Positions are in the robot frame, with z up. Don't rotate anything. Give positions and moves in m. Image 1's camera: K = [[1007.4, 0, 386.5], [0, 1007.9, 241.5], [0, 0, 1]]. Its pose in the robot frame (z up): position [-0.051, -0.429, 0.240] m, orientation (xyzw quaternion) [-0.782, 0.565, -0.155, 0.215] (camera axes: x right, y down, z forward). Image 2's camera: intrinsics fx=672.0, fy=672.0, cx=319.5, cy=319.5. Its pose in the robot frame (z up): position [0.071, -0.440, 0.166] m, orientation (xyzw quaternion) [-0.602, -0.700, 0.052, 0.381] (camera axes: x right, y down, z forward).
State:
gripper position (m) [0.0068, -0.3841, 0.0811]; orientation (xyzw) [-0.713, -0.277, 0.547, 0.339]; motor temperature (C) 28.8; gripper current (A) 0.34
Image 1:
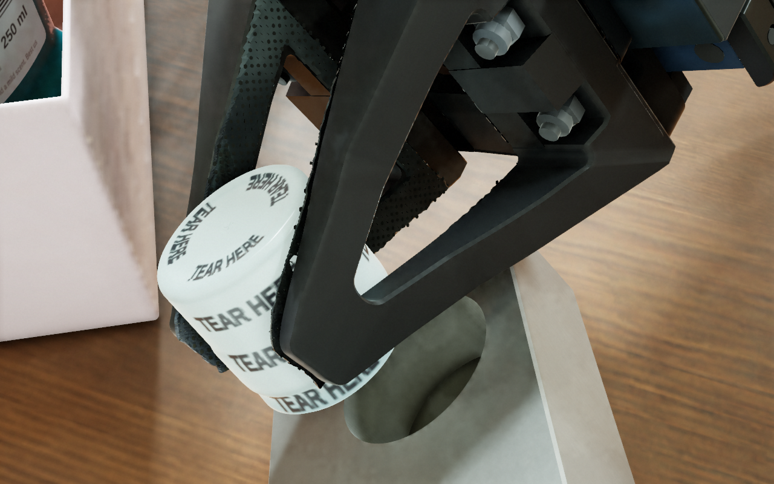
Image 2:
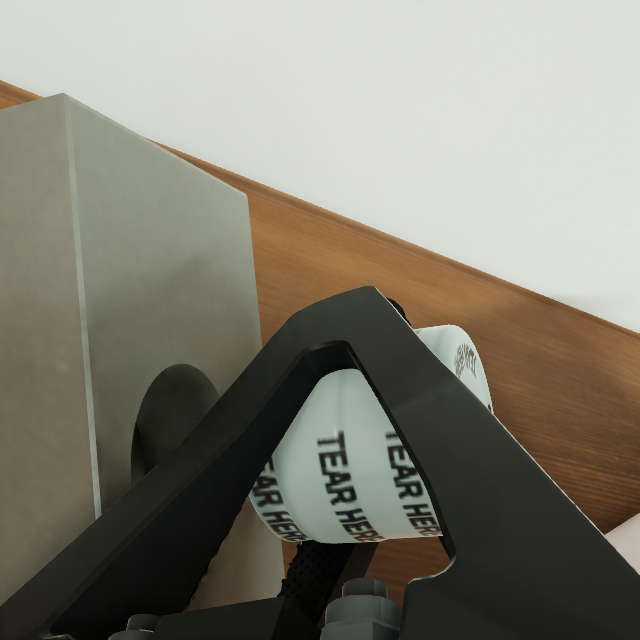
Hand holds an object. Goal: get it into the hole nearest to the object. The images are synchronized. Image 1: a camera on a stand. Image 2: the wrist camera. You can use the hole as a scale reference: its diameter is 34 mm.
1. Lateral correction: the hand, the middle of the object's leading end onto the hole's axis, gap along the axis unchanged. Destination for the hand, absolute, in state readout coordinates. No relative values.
[0.0120, -0.3883, 0.0844]
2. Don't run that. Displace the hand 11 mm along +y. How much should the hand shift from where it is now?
[0.0000, 0.0110, 0.0000]
